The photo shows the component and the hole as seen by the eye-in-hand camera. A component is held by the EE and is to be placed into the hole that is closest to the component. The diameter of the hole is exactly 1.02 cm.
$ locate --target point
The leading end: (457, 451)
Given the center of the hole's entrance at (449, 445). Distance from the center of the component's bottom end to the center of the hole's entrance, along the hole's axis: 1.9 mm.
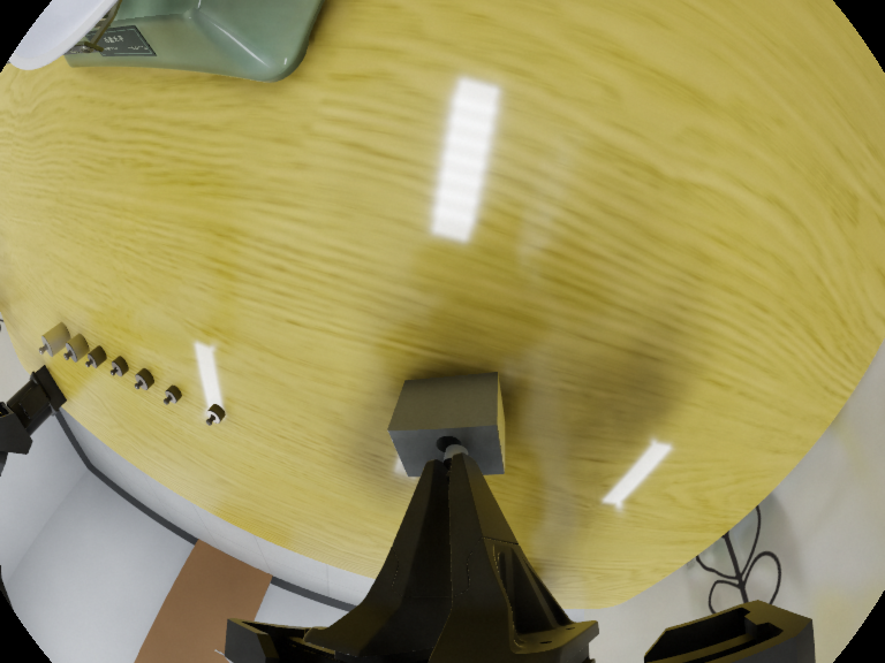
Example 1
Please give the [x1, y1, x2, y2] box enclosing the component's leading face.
[446, 443, 468, 458]

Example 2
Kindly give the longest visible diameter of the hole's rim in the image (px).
26 px

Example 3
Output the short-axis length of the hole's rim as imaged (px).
17 px

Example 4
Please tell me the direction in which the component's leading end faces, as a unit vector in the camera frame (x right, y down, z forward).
[0.18, -0.50, 0.85]

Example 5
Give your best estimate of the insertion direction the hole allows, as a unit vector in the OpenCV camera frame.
[0.13, -0.49, 0.86]

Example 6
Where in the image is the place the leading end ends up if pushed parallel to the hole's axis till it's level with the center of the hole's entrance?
(457, 447)
